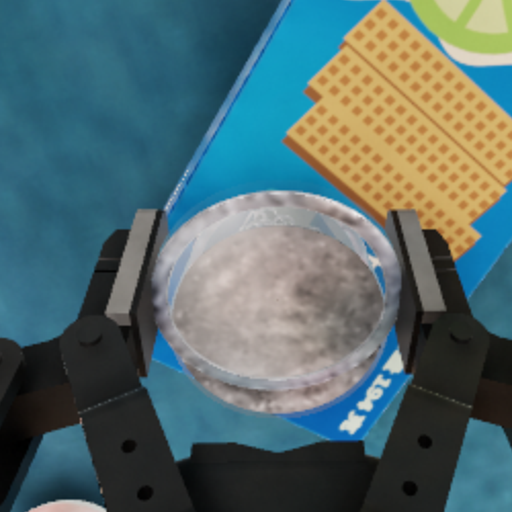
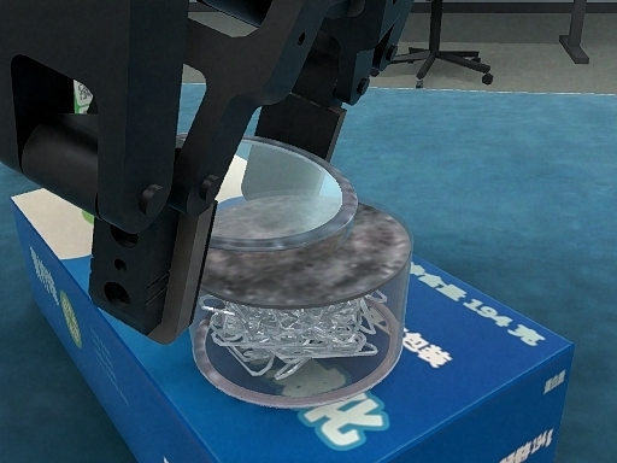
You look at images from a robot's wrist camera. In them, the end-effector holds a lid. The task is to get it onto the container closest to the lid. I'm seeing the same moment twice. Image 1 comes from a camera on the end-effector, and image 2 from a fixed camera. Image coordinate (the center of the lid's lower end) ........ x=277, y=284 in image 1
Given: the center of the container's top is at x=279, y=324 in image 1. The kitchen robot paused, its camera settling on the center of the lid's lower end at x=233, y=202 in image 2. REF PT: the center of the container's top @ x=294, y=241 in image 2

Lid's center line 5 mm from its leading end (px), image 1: x=277, y=297
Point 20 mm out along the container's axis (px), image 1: x=279, y=368
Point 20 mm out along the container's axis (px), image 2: x=291, y=165
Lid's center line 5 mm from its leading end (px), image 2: x=235, y=185
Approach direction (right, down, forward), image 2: [0.03, 0.89, 0.45]
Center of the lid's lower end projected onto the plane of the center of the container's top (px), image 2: x=236, y=231
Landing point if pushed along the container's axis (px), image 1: x=277, y=269
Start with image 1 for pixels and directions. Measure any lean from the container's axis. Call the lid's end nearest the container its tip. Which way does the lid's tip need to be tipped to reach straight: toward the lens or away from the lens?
Away from the lens, by 11°.
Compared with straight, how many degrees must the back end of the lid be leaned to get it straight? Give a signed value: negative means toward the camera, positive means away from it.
-11°
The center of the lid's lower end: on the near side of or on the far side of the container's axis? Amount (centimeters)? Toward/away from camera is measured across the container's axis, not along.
Near side, 1.6 cm
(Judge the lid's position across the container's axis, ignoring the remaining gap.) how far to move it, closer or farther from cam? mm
farther, 16 mm
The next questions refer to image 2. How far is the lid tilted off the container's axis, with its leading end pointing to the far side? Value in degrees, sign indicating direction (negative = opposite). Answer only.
4
